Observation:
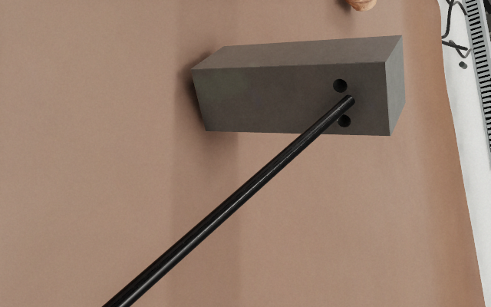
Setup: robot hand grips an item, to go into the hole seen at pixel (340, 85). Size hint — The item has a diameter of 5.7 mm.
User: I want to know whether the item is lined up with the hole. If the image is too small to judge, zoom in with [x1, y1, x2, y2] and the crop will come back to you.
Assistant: [300, 40, 400, 140]
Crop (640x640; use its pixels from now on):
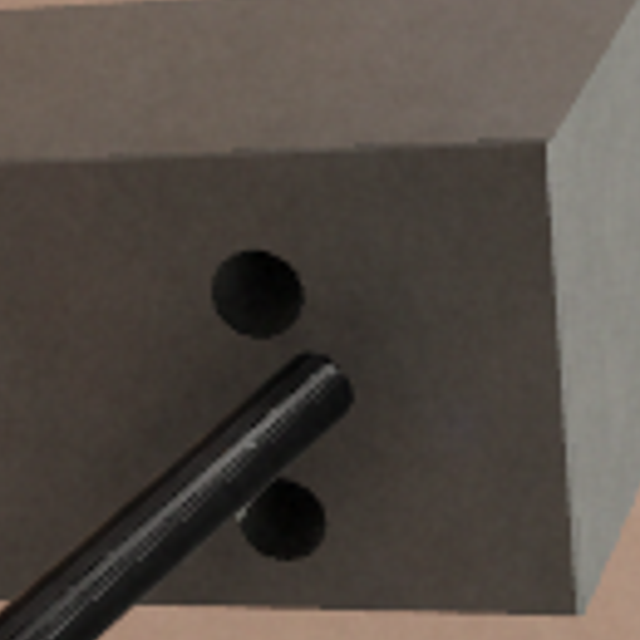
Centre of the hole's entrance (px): (257, 294)
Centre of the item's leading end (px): (318, 387)
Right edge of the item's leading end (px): (353, 399)
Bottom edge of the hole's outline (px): (252, 337)
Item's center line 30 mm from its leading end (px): (92, 586)
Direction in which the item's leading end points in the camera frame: [0.63, -0.51, 0.58]
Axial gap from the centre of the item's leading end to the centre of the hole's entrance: 4.9 mm
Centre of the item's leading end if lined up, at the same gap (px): (238, 319)
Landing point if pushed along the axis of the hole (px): (335, 361)
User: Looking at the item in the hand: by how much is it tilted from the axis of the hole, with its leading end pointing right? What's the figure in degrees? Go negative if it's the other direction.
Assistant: 14.5
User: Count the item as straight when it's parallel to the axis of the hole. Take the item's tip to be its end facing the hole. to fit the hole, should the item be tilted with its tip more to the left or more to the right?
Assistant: left
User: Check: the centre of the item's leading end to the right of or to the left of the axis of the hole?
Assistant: Right
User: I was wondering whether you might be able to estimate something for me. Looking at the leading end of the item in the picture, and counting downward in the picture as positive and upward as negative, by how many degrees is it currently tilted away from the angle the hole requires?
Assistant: -7.3°
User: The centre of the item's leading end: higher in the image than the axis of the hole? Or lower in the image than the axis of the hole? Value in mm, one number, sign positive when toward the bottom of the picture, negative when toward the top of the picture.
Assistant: 4.2
